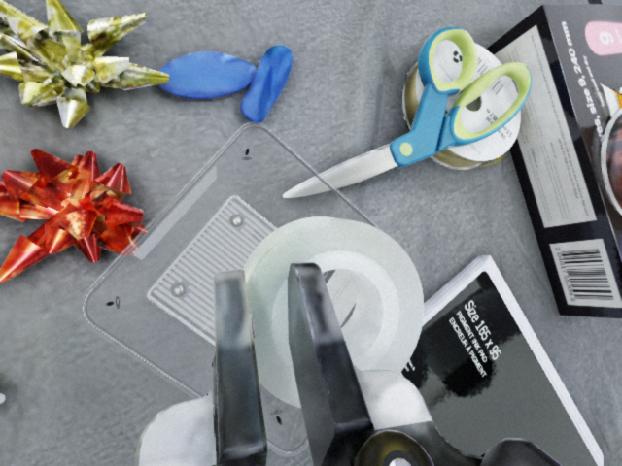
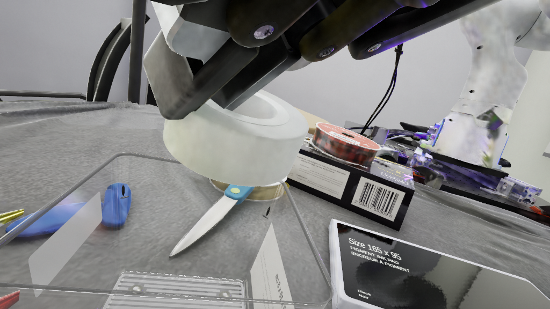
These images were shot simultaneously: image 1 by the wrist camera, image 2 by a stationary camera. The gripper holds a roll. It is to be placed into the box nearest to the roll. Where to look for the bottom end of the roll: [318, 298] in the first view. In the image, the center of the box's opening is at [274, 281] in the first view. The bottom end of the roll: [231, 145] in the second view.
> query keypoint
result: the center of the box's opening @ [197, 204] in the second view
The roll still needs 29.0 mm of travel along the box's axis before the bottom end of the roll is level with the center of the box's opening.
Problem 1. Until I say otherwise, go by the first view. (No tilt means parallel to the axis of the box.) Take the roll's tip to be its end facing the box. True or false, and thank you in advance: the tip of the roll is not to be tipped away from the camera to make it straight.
True
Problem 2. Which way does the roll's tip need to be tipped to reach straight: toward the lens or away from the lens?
Toward the lens, by 4°.
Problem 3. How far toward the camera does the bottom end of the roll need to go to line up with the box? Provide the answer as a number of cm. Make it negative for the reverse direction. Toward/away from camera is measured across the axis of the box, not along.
+0.79
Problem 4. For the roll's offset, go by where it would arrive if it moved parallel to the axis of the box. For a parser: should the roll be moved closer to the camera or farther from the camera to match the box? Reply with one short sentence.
It should be moved closer to the camera.
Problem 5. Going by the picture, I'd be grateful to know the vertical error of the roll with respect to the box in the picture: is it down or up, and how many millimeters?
Down, 4.3 mm
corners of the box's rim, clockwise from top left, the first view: [254, 119], [414, 261], [295, 459], [75, 311]
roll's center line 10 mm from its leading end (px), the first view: [327, 307]
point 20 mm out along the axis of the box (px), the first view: [288, 282]
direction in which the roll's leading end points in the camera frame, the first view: [-0.25, -0.09, 0.96]
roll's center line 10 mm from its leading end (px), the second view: [237, 124]
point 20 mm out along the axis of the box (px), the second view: [205, 162]
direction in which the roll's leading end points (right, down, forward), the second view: [-0.33, 0.83, 0.46]
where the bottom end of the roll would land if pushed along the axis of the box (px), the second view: [218, 206]
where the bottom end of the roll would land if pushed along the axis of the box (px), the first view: [292, 294]
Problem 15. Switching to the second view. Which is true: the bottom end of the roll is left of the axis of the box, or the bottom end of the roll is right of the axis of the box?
right
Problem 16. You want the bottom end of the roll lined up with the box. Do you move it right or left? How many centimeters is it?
0.90 cm left
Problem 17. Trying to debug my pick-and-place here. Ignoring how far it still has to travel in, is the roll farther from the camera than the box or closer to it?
Farther
